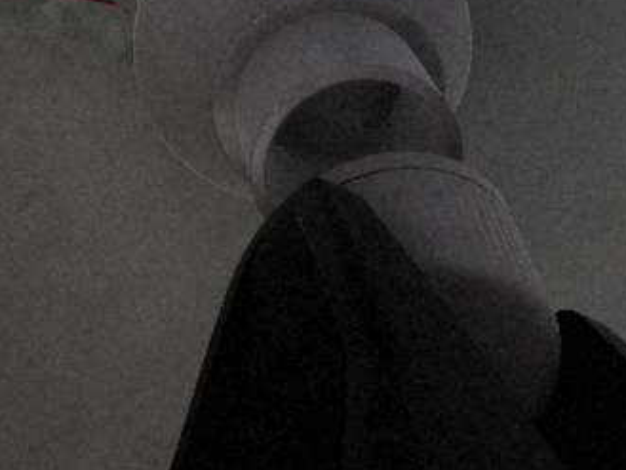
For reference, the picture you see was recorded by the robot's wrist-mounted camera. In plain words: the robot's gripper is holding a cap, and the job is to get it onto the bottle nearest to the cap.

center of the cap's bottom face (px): (390,262)
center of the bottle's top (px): (360,164)
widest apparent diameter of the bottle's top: 219 px
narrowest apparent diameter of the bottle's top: 189 px
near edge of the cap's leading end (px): (346,161)
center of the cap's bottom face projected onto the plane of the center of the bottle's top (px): (385,250)
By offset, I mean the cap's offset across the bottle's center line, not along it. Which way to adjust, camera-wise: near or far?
Near.
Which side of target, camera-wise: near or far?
Far.
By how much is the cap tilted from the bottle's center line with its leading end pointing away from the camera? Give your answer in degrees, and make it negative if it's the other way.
-5
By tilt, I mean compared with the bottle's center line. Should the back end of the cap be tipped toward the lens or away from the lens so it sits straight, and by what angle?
Toward the lens, 5°
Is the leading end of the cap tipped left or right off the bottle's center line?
right
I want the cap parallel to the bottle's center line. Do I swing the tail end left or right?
right
